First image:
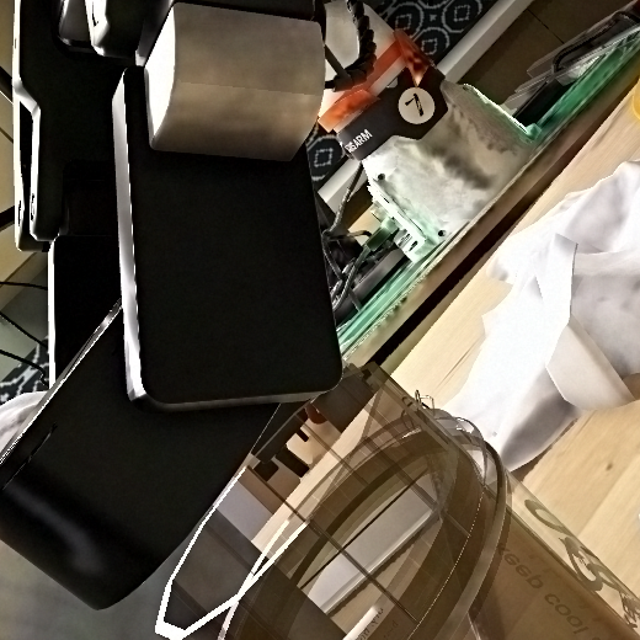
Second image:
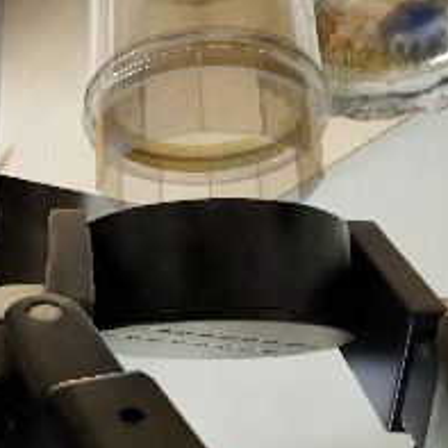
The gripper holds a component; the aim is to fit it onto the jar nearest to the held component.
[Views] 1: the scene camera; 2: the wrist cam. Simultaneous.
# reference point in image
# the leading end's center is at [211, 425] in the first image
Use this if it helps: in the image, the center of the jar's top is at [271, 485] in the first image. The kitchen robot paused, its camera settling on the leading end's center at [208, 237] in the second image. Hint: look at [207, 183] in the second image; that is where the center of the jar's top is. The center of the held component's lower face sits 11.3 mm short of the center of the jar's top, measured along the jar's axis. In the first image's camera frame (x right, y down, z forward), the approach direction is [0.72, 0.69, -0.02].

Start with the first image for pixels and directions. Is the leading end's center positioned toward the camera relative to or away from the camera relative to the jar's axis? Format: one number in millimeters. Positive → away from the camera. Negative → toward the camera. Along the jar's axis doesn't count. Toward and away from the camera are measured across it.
0

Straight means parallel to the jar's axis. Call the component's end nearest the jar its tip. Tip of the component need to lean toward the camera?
Yes

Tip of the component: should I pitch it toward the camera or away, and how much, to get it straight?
Toward, 4°

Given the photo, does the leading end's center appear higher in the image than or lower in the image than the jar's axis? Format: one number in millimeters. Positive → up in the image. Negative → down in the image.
0

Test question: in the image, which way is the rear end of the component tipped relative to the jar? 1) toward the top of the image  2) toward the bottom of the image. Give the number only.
2

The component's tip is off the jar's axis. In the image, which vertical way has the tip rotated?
Up
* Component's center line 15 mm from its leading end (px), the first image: [122, 358]
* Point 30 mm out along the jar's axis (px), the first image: [110, 328]
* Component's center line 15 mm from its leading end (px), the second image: [212, 317]
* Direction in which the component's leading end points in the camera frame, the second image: [0.01, -0.95, 0.32]
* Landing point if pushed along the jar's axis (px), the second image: [205, 182]
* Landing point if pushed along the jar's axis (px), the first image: [271, 484]
